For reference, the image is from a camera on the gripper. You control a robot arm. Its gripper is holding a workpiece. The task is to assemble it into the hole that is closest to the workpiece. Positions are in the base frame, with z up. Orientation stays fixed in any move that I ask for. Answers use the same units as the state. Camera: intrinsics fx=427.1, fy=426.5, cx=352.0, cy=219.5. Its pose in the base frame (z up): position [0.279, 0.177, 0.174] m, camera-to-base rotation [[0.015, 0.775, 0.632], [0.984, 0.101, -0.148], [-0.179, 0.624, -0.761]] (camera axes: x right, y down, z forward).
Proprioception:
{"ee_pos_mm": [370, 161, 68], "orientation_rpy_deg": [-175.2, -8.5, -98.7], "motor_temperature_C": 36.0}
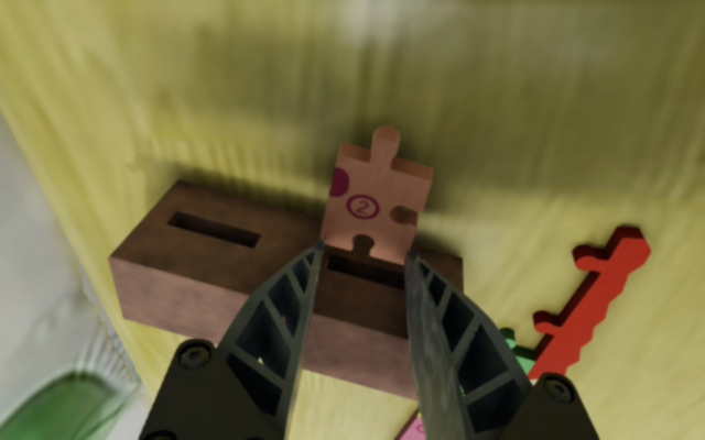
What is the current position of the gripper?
[370, 161, 68]
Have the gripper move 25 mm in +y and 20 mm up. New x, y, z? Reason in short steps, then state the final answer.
Now at [370, 161, 68]
Move by [0, 25, 20]
x: 370 + 0 = 370
y: 161 + 25 = 186
z: 68 + 20 = 88
Final answer: [370, 186, 88]
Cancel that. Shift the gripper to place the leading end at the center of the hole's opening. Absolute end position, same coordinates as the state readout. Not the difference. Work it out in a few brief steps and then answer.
Now at [370, 161, 68]
Move by [10, 3, 3]
x: 370 + 10 = 380
y: 161 + 3 = 164
z: 68 + 3 = 71
Final answer: [380, 164, 71]
